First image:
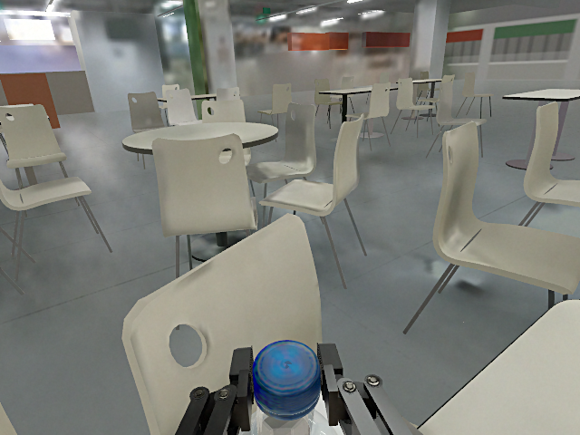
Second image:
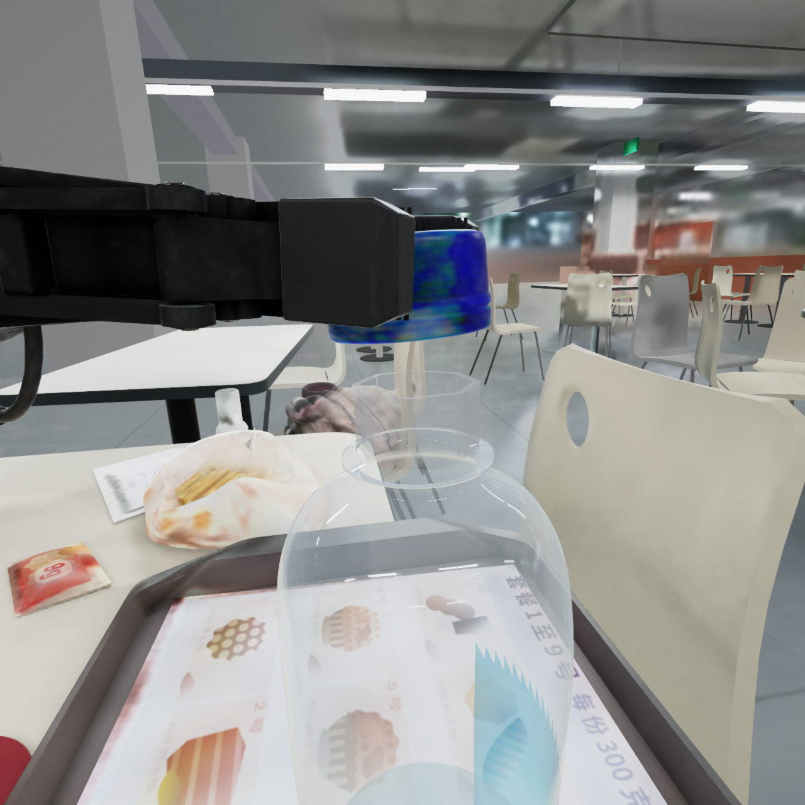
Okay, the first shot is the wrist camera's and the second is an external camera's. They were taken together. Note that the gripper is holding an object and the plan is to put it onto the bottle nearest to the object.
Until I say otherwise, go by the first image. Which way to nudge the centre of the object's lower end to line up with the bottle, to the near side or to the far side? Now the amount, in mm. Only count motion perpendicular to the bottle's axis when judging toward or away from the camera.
near side, 0.2 mm
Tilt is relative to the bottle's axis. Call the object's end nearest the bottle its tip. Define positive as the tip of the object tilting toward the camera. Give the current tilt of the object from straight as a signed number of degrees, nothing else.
-3
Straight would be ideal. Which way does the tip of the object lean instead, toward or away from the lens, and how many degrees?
Away from the lens, 3°
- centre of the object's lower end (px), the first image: (287, 389)
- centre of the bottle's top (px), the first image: (282, 407)
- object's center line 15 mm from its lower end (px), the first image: (286, 367)
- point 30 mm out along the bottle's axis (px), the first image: (279, 359)
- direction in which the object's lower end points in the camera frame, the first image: [0.02, 0.89, 0.45]
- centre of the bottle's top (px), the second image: (415, 382)
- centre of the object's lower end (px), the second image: (409, 331)
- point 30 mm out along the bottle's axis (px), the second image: (411, 228)
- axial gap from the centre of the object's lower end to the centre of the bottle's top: 11.0 mm
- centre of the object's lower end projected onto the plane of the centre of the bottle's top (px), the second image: (411, 385)
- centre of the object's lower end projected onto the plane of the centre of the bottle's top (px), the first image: (288, 406)
